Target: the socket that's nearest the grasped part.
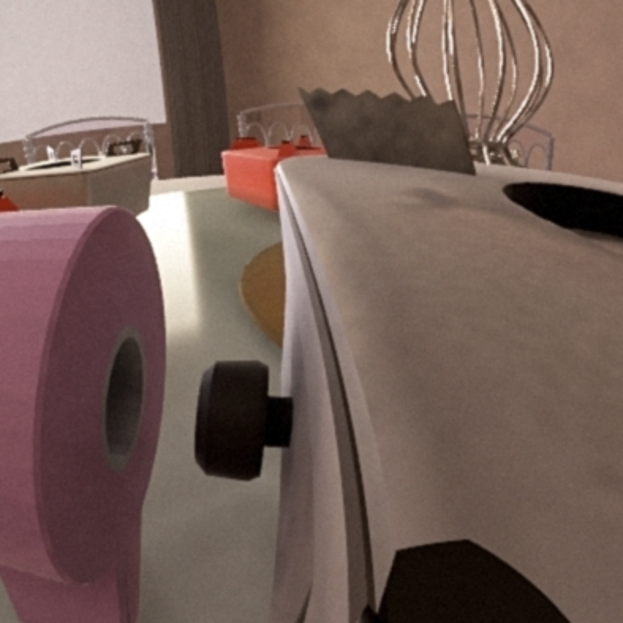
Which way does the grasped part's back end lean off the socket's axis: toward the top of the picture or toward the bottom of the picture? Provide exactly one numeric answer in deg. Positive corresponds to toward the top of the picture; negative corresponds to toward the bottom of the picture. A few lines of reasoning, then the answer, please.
Leading end at [201, 417]
50 mm back along its center line: [473, 423]
If it were straight, that would be at [473, 426]
The difference has a component of 2.7 px toward the top of the picture
At about 5.78 px/mm, that's 2.7 / 5.78 = 0.5 mm
Its back end leans asin(0.5 / 50) = 1° that way, so its leading end points toward the bottom of the picture
Final answer: 1
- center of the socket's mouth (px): [126, 399]
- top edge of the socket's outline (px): [133, 337]
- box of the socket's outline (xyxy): [105, 337, 143, 460]
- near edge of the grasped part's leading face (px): [194, 417]
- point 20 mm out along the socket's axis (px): [239, 408]
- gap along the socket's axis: 13.5 mm
